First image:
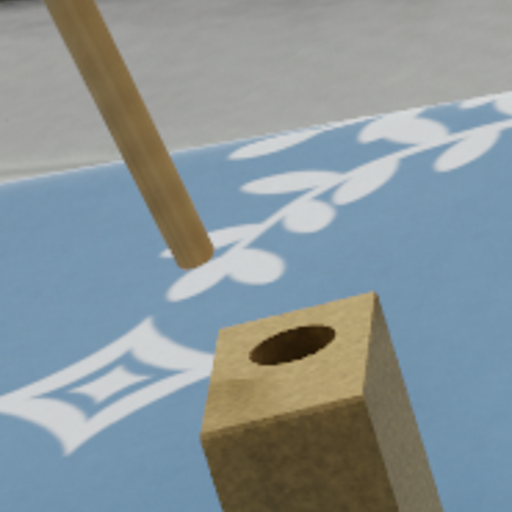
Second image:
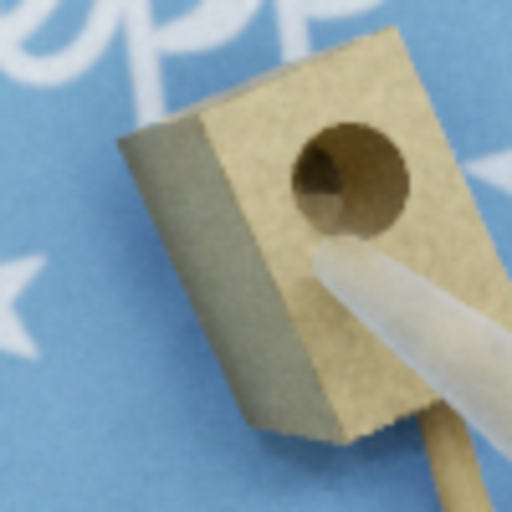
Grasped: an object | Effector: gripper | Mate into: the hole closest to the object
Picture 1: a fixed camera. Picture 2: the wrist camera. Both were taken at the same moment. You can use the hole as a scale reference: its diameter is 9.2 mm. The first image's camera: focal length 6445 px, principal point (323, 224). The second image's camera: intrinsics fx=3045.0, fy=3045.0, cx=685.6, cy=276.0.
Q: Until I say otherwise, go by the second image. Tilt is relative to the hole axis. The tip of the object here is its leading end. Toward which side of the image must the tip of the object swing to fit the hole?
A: Left
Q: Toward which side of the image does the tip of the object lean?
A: Right
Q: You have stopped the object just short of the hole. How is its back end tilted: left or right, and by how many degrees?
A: Left, 6°
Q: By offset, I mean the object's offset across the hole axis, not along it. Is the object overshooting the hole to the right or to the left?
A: left
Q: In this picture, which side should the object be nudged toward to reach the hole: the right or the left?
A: It should be nudged toward the right.
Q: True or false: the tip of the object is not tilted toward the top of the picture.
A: False
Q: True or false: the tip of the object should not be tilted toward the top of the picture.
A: True
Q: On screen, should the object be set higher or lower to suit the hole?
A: higher
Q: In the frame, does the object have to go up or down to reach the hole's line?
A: It has to go up in the frame.
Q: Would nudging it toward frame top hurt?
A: No
